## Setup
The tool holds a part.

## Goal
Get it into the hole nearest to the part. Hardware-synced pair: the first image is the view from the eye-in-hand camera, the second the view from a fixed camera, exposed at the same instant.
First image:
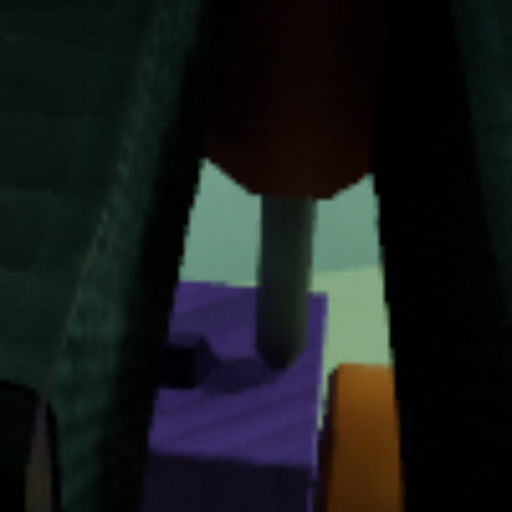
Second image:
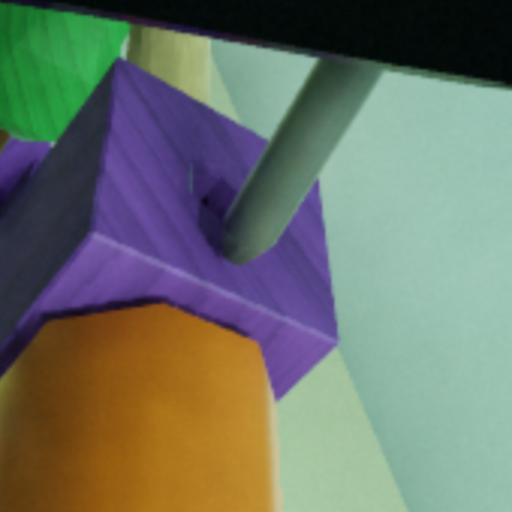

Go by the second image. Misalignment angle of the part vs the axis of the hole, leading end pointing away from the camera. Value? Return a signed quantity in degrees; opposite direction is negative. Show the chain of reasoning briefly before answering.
Leading end at (232, 257)
10 mm back along its center line: (290, 163)
If it were straight, that would be at (309, 173)
The difference has a component of 3.9 px closer to the camera
At about 6.27 px/mm, that's 3.9 / 6.27 = 0.6 mm
Its tail end leans asin(0.6 / 10) = 3° that way, so its leading end points farther from the camera
Answer: 3
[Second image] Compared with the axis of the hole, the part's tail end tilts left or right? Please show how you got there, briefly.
Leading end at (232, 257)
10 mm back along its center line: (290, 163)
If it were straight, that would be at (309, 173)
The difference has a component of 20.7 px left
At about 13.88 px/mm, that's 20.7 / 13.88 = 1.5 mm
Its tail end leans asin(1.5 / 10) = 9° that way, so its leading end points right
Answer: left
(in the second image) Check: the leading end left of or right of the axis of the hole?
right
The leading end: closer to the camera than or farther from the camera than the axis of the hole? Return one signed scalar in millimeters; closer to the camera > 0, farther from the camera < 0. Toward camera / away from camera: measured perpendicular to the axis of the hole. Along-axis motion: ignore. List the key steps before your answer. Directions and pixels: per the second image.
The second image: leading end at (232, 257), hole at (226, 193)
The first image: leading end at (278, 363), hole at (170, 359)
Let g be the gap along the axis, d the offset away from the second image's camera, and s the offset to the right in the second image
s ≈ 3.8 mm
In the second image it looks -3.5 mm out along the axis: 0.85 g + 0.52 d - 0.01 s = -3.5
In the first image it looks 8.5 mm across the axis (right is positive): -0.86 d + 0.51 s = 8.5
Solving: g = 0.6 mm, d = -7.6 mm
Answer: 7.6
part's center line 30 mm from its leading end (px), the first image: (297, 81)
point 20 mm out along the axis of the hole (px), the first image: (180, 154)
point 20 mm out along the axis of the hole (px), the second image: (374, 22)
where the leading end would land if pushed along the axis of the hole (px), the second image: (228, 262)
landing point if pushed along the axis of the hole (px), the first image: (277, 369)
